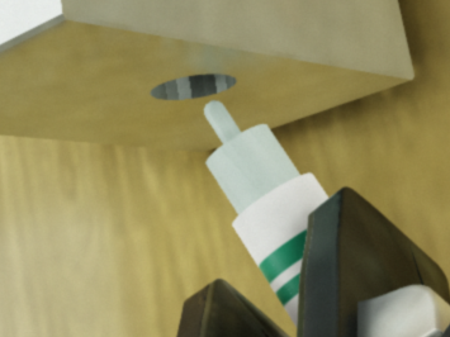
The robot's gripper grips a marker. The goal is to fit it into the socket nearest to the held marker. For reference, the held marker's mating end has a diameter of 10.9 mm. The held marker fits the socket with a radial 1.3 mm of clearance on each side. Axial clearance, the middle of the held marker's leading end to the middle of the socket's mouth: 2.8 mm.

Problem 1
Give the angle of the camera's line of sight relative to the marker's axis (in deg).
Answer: 76

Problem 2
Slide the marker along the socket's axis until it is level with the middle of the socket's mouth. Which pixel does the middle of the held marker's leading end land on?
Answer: [206, 84]

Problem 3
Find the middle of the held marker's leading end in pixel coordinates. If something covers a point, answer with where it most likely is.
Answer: [208, 102]

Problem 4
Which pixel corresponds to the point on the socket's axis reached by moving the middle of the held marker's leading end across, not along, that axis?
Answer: [196, 104]

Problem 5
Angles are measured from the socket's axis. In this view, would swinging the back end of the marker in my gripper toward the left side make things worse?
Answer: No

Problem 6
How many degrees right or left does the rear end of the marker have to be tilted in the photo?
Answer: 23° left.

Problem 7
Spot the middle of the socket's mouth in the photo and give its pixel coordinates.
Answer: [193, 87]

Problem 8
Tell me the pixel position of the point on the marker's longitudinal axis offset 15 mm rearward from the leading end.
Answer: [262, 184]

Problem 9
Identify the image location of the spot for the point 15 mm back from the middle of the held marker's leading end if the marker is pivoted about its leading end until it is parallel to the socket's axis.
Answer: [224, 198]

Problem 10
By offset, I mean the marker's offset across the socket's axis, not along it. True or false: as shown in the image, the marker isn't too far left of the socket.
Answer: True
